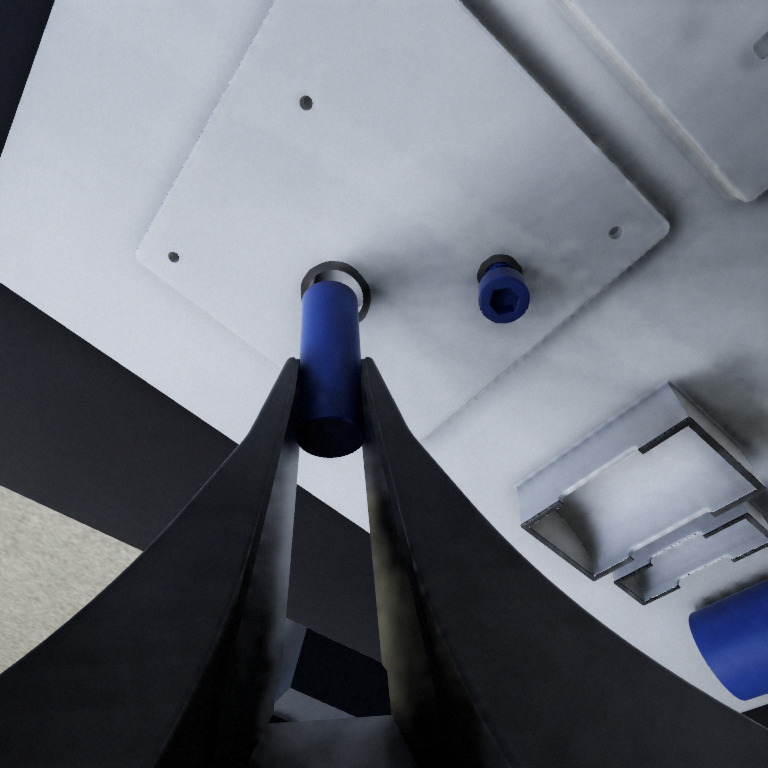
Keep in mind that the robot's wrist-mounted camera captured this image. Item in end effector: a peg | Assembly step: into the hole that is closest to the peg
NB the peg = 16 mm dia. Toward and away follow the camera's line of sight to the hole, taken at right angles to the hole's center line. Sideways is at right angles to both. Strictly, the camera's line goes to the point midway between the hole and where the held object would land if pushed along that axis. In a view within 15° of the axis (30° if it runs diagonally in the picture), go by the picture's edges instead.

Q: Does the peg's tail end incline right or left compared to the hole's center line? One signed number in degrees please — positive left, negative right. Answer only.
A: -18.3
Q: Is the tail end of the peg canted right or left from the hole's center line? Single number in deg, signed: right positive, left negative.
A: 18.3
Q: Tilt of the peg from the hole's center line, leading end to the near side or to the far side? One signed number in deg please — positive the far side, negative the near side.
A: -9.4
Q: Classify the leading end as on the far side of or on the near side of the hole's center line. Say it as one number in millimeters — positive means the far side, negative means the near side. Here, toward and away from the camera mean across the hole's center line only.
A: -1.4
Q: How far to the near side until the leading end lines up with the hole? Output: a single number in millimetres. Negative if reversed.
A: -1.4
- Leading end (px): (330, 301)
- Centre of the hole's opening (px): (335, 296)
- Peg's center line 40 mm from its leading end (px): (330, 408)
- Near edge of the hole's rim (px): (348, 273)
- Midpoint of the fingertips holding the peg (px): (326, 365)
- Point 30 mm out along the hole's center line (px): (311, 341)
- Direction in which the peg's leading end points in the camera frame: [-0.07, -0.75, 0.66]
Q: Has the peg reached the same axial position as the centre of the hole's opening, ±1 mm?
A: No
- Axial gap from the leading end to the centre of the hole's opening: 7.6 mm
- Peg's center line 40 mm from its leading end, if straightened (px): (291, 370)
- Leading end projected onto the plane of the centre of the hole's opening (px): (335, 292)
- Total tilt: 20.5°
